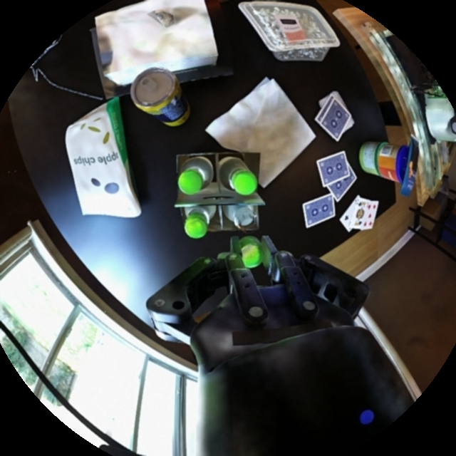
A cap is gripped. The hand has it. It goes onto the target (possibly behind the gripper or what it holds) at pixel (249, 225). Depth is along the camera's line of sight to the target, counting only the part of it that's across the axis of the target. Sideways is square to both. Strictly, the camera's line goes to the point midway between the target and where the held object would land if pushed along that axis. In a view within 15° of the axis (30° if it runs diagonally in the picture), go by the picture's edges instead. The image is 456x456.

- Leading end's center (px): (248, 247)
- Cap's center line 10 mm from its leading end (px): (250, 252)
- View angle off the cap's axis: 29°
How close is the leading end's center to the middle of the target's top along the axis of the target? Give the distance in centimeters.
Hard to tell at this size: probably 1.50 to 3.60 cm. A closer look would settle it.
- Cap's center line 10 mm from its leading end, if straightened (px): (250, 253)
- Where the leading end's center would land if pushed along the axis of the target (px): (243, 234)
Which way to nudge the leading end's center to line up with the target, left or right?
Right
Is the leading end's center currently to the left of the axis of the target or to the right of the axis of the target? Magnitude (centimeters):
1.01 cm left
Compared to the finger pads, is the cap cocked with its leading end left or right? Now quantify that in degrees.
2° left
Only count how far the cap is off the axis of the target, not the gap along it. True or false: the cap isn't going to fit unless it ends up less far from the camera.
True
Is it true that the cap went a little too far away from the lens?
Yes
